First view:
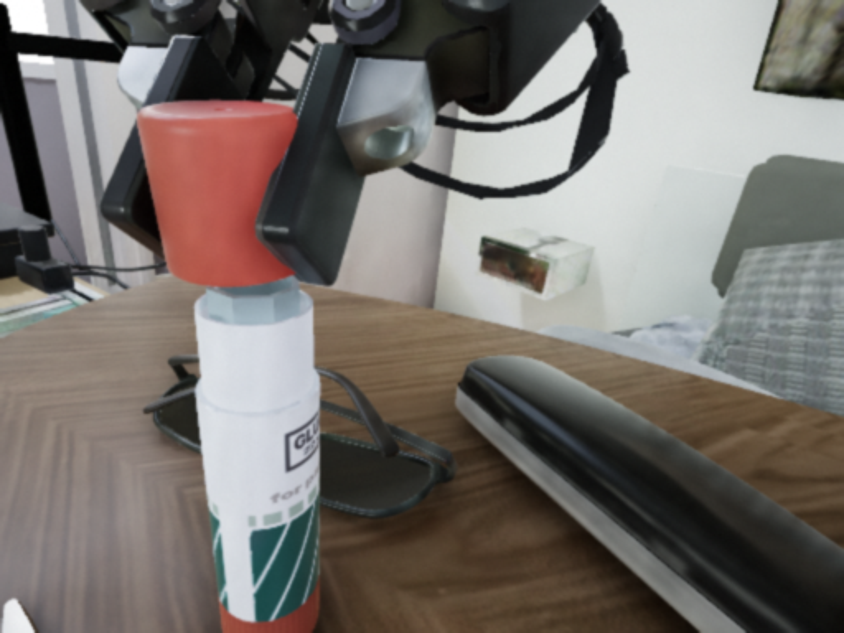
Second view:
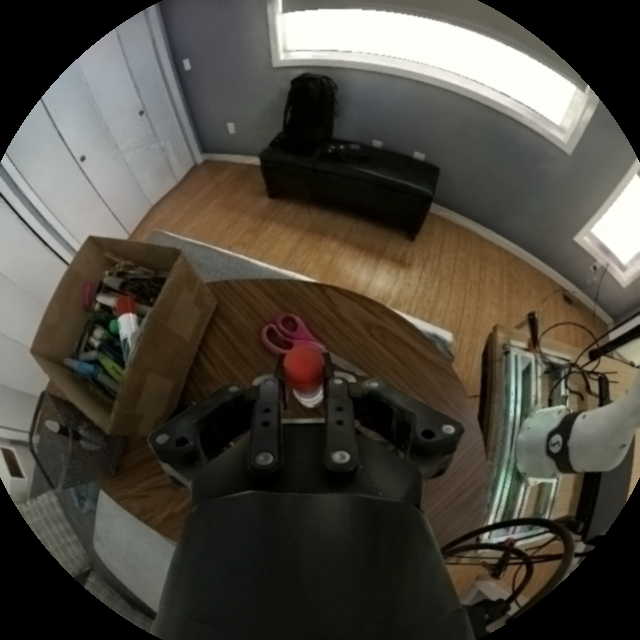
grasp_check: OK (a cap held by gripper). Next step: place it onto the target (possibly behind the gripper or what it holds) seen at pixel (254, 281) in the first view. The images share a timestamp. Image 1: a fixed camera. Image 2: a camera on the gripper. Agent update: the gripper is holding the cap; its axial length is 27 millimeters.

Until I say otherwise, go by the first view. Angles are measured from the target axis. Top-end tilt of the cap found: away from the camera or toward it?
The top end is tilted 4.3° toward the camera.
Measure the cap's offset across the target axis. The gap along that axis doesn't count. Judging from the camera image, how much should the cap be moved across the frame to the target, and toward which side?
2 mm toward the right
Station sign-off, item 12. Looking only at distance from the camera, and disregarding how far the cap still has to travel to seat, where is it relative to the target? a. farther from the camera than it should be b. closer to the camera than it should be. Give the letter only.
b
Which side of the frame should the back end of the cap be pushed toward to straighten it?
Right
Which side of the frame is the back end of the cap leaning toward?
Left
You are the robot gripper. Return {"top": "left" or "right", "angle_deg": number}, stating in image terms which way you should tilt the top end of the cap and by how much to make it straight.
{"top": "right", "angle_deg": 3.8}
